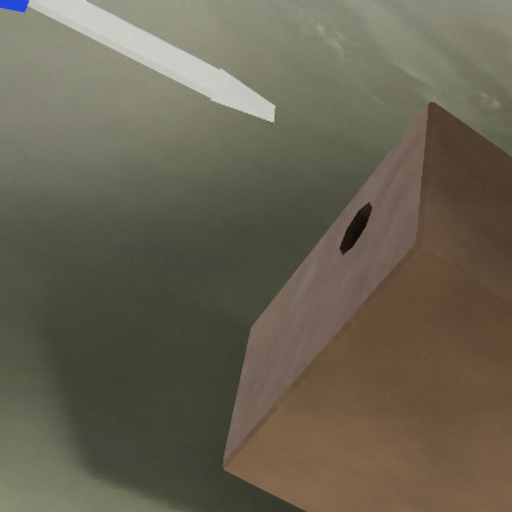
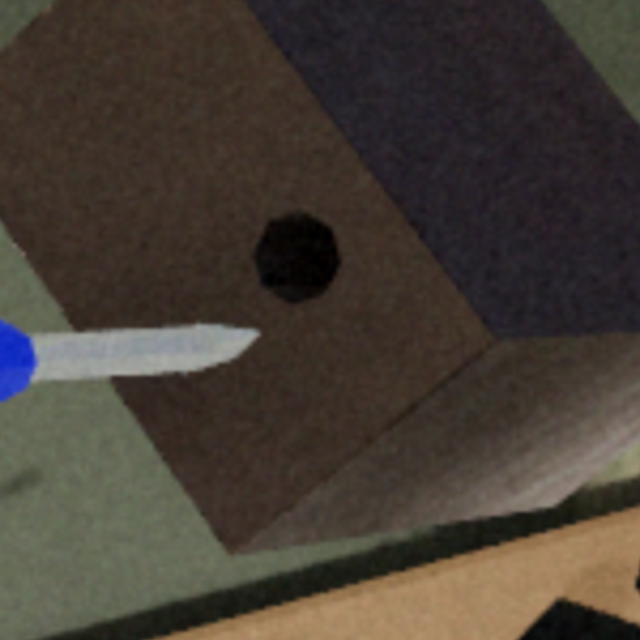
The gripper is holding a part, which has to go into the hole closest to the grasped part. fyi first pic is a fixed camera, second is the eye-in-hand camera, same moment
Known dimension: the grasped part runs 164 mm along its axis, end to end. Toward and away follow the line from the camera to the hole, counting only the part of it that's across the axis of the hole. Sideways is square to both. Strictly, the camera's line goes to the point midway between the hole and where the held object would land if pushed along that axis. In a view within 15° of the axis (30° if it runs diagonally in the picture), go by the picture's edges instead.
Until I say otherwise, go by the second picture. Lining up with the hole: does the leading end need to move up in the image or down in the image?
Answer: up
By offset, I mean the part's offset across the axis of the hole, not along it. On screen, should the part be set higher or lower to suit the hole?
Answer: higher
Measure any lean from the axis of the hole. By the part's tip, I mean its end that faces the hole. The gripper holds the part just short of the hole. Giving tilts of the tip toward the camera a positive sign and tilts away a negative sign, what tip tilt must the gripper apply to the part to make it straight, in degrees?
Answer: -7°
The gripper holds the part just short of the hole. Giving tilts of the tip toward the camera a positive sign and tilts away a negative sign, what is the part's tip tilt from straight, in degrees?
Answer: +7°
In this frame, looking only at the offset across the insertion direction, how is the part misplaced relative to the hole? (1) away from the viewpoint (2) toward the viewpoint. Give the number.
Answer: 2
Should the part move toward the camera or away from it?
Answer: away
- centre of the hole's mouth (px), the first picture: x=355, y=228
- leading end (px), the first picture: x=274, y=114
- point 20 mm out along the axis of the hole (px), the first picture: x=207, y=135
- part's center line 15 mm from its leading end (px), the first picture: x=145, y=48
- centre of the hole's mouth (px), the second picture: x=296, y=257
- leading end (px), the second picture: x=248, y=344
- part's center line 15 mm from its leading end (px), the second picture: x=120, y=352
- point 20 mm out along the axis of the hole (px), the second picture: x=165, y=259
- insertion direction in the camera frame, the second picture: [0.63, 0.01, 0.78]
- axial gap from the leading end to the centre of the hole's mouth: 15.3 mm
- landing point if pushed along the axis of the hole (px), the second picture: x=346, y=339
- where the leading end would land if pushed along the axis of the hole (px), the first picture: x=389, y=189
